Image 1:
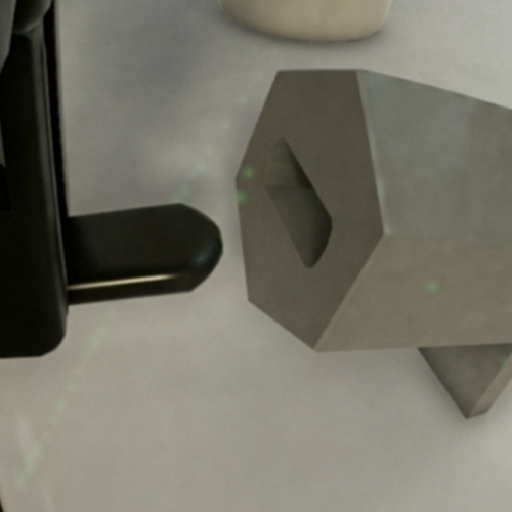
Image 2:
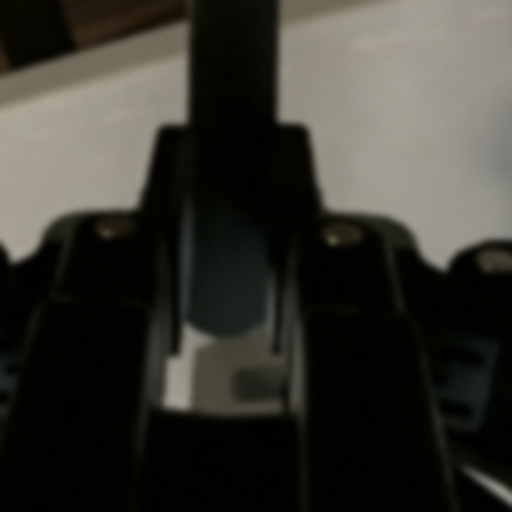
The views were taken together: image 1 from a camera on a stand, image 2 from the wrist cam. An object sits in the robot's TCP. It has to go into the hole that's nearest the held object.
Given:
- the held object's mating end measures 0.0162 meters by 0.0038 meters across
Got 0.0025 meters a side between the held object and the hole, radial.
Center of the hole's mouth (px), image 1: (294, 199)
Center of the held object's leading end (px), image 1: (222, 240)
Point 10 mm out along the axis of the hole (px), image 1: (227, 195)
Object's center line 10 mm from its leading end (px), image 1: (137, 249)
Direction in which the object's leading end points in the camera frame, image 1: [0.99, -0.11, 0.11]
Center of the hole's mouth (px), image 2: (286, 381)
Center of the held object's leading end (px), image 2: (226, 338)
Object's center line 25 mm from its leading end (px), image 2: (230, 208)
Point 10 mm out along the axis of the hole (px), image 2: (279, 345)
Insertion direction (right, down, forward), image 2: [0.17, 0.82, 0.55]
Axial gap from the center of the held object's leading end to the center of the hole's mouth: 13.4 mm
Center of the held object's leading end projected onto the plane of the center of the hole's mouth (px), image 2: (238, 386)
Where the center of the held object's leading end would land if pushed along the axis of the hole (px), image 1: (319, 243)
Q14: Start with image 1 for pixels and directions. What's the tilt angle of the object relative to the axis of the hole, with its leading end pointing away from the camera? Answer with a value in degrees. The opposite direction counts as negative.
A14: -19
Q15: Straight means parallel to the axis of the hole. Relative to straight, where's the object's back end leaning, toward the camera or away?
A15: It's leaning away from the camera.
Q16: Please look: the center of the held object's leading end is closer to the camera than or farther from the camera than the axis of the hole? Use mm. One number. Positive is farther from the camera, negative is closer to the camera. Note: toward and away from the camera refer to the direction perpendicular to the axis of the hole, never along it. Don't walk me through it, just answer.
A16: -7.1
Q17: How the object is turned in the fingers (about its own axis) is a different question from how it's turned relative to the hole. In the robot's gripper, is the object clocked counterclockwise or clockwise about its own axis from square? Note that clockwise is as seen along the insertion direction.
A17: Counterclockwise
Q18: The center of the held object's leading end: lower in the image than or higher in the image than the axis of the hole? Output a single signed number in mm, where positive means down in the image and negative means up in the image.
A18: 5.7
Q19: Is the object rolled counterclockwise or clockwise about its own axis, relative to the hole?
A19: Counterclockwise
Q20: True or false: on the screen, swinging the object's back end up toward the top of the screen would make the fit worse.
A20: False
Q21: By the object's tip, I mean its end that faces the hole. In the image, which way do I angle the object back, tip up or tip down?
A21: Tip down
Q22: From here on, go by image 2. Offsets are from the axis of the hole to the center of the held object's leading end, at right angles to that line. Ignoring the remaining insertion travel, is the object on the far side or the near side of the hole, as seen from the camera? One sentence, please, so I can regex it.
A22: It is on the far side.
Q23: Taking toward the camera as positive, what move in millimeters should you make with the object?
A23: 1.3 mm
